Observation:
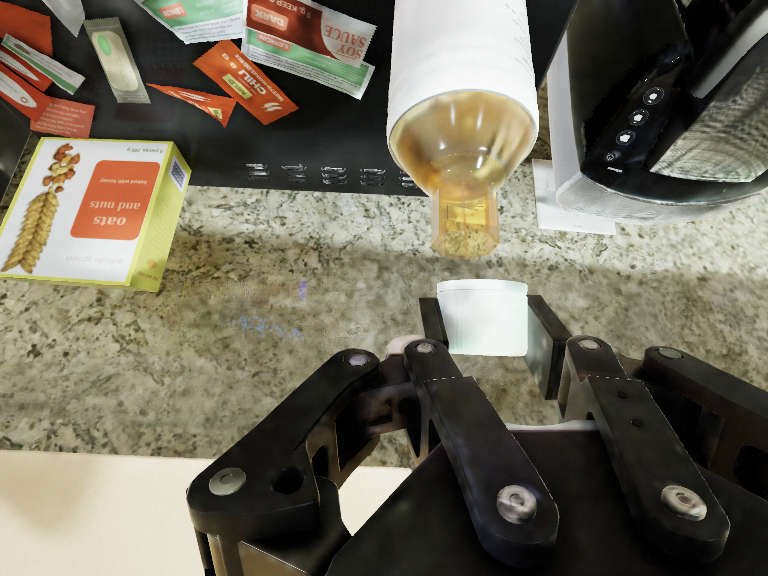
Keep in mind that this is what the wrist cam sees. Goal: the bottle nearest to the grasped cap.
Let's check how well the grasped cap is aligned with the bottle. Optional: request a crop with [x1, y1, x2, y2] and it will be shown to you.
[370, 120, 650, 400]
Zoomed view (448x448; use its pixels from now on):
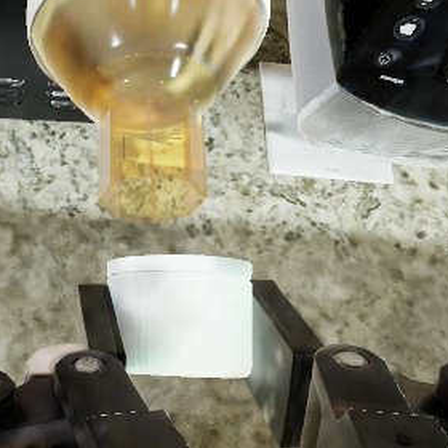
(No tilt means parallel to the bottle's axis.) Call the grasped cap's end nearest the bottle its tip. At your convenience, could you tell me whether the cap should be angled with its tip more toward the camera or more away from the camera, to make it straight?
Away
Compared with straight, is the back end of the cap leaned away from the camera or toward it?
Away from the camera
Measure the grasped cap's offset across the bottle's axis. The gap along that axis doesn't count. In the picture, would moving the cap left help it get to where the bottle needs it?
Yes
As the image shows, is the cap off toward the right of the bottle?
Yes
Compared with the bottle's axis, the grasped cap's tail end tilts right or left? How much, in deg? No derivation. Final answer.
Left, 3°
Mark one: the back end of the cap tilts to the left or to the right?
left
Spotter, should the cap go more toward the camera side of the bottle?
No
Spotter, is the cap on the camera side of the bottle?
Yes
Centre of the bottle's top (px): (151, 200)
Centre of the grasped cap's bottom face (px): (177, 263)
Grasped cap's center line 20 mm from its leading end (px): (176, 352)
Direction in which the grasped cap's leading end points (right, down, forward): [0.04, -0.99, 0.12]
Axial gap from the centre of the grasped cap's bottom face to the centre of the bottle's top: 20.8 mm
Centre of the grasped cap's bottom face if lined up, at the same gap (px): (154, 277)
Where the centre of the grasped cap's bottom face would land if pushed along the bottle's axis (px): (173, 183)
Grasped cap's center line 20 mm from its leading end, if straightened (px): (181, 349)
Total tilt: 16°
